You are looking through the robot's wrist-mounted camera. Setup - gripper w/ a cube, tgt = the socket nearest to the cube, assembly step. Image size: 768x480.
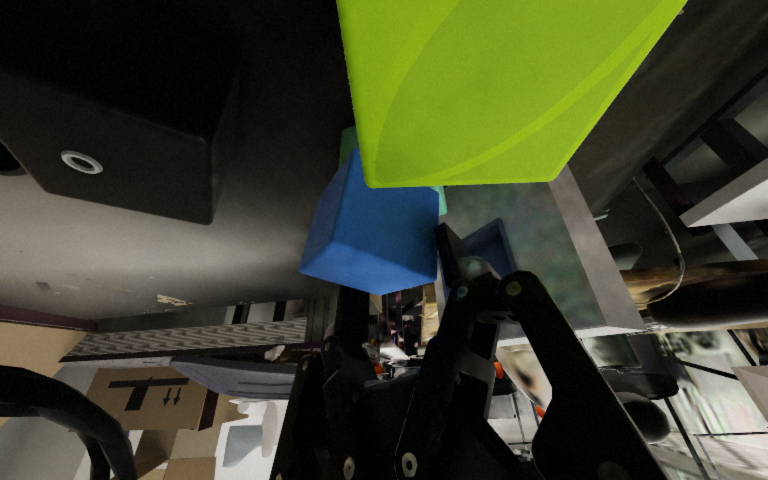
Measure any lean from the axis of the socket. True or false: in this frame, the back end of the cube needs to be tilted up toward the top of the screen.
False
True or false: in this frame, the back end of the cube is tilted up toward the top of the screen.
True
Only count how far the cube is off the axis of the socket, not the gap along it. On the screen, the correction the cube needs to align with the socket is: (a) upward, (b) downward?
(b) downward
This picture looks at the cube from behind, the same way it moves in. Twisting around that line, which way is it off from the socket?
Clockwise.
